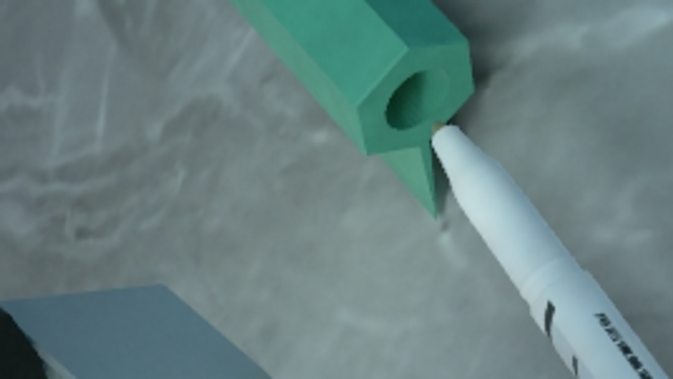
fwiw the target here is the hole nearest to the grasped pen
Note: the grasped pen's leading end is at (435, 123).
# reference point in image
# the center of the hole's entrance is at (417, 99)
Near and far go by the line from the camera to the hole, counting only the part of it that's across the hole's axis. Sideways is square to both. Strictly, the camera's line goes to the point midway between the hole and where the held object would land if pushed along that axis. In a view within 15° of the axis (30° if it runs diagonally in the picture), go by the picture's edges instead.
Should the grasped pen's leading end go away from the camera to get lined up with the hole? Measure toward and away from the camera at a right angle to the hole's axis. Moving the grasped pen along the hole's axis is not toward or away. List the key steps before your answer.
Leading end at (435, 123), hole at (417, 99)
Gap along the axis ≈ 6.9 mm
Pushed straight in, it lands at (408, 93)
Its miss has a component of 10.5 px towards the camera
Scale that way ≈ 3.96 px/mm
Offset = 10.5 / 3.96 = 2.7 mm
Answer: Yes
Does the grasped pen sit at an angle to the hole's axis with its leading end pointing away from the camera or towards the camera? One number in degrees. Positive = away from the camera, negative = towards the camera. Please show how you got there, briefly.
Leading end at (435, 123)
30 mm back along its center line: (550, 280)
If it were straight, that would be at (561, 261)
The difference has a component of 8.7 px away from the camera
At about 3.35 px/mm, that's 8.7 / 3.35 = 2.6 mm
Its rear end leans asin(2.6 / 30) = 5° that way, so its leading end points towards the camera
Answer: -5
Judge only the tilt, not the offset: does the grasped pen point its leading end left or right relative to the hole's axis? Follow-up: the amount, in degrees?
6 degrees right
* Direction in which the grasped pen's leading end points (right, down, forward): [-0.55, -0.76, 0.34]
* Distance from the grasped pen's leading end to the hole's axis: 2.7 mm
